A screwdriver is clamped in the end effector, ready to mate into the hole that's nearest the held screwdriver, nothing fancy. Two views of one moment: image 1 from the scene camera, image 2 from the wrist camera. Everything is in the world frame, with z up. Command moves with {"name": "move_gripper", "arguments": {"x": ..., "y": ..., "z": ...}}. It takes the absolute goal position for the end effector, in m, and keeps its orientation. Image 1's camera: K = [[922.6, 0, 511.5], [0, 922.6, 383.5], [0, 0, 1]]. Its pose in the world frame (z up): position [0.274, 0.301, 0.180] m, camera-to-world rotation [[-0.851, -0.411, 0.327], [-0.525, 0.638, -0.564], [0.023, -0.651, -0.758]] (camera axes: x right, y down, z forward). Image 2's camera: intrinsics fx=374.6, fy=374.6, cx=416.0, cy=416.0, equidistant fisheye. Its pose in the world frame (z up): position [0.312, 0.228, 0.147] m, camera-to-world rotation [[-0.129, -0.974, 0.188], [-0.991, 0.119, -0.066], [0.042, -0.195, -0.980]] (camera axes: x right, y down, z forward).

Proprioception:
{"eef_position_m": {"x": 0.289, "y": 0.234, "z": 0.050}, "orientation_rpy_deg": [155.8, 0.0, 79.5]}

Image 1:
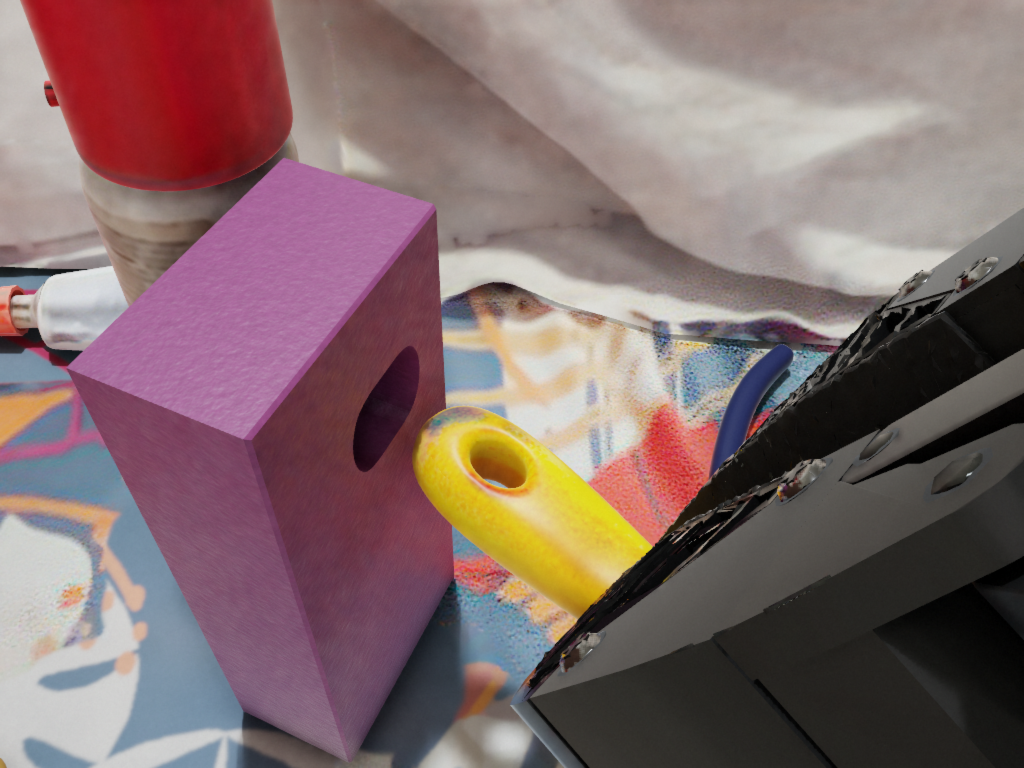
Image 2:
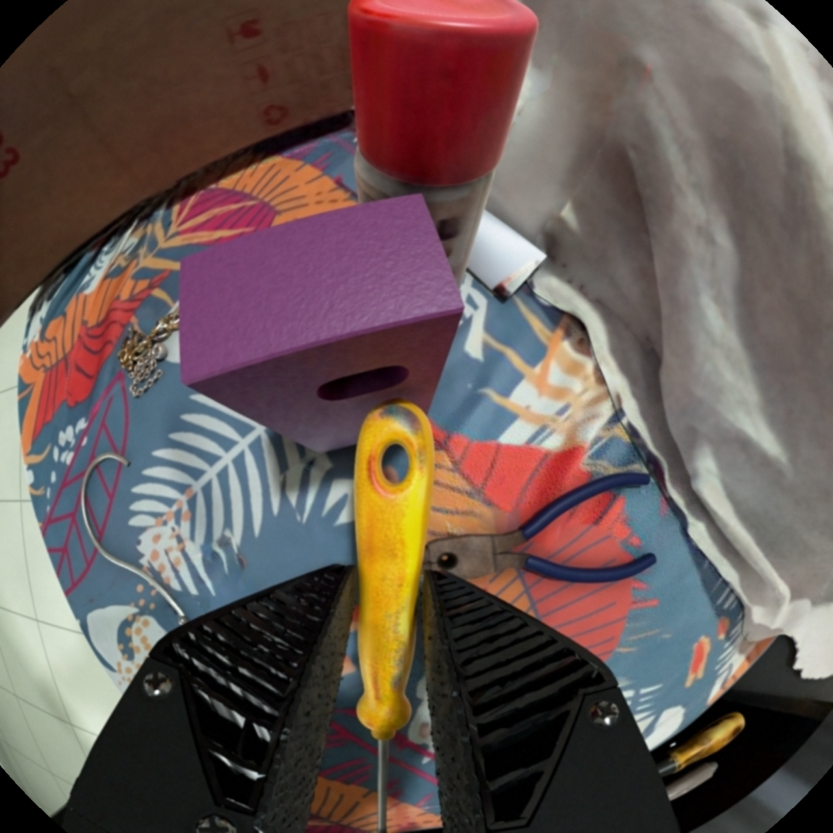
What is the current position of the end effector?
{"x": 0.289, "y": 0.234, "z": 0.050}
